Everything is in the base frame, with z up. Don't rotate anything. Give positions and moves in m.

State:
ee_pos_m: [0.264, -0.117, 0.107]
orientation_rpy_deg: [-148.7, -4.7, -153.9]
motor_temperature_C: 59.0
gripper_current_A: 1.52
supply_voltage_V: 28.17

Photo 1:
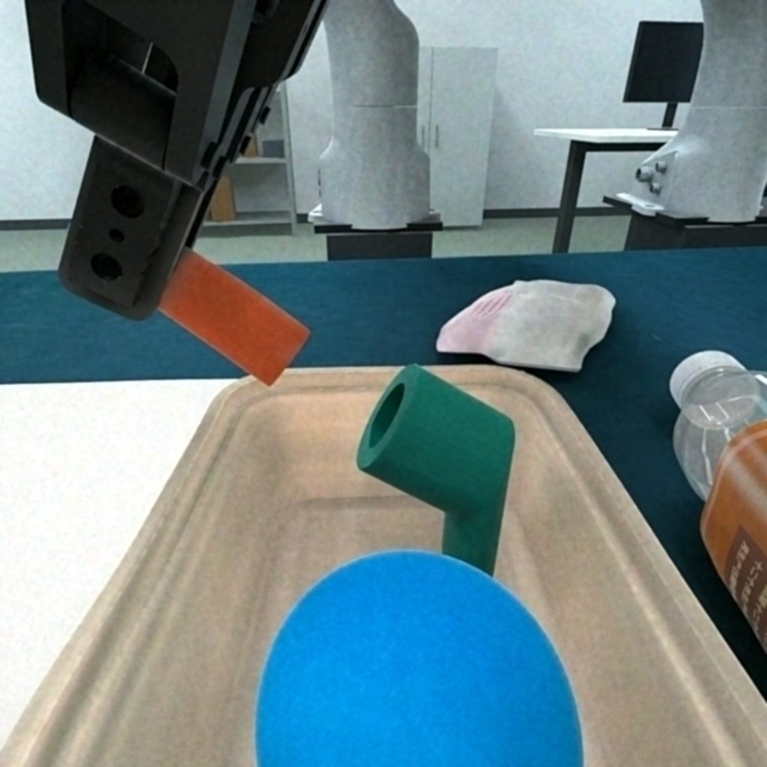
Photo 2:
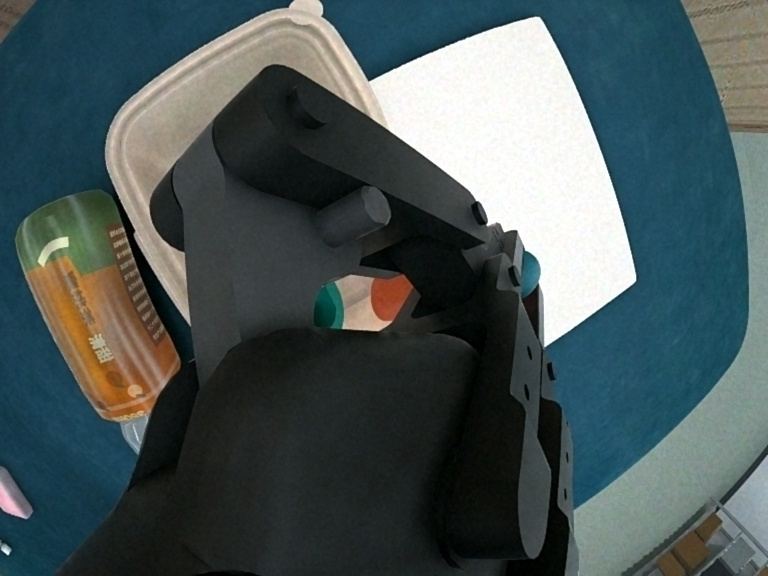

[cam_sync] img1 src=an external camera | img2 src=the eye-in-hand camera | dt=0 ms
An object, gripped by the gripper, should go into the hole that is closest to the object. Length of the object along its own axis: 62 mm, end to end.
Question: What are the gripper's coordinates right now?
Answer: [0.264, -0.117, 0.107]
